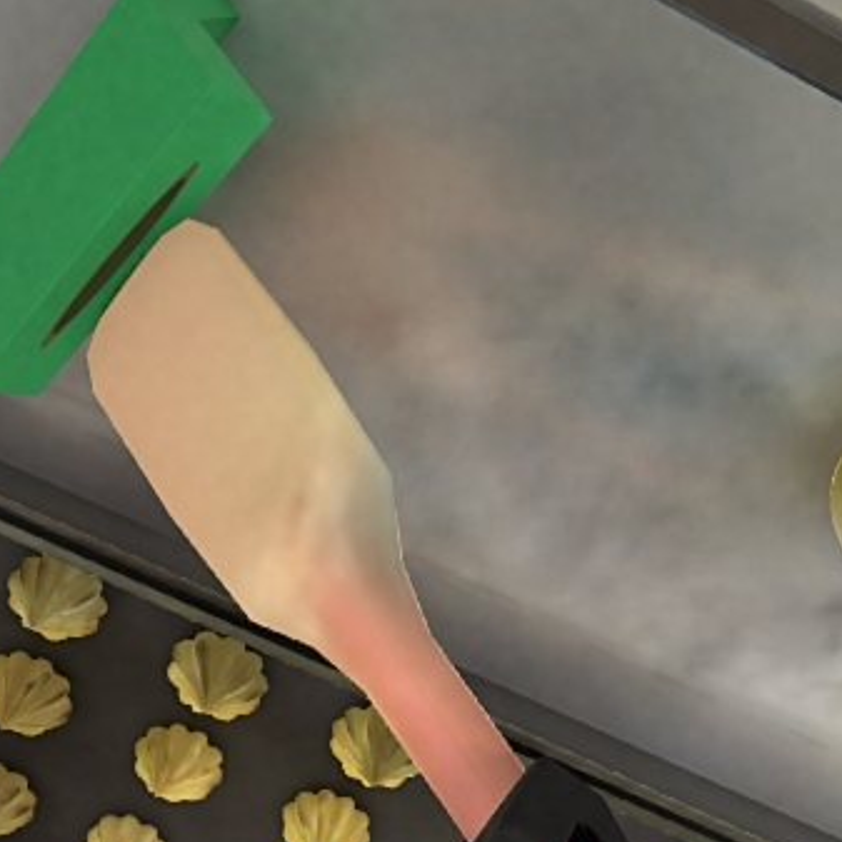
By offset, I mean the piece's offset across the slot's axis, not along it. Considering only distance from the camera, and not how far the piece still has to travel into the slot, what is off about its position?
It is too far from the camera
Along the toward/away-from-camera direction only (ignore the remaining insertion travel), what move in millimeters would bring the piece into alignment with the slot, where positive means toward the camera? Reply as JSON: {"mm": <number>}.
{"mm": 4.0}
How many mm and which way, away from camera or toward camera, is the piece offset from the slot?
4.0 mm away from the camera.
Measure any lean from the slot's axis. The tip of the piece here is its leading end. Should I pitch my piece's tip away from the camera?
No.
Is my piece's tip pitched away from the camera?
Yes.
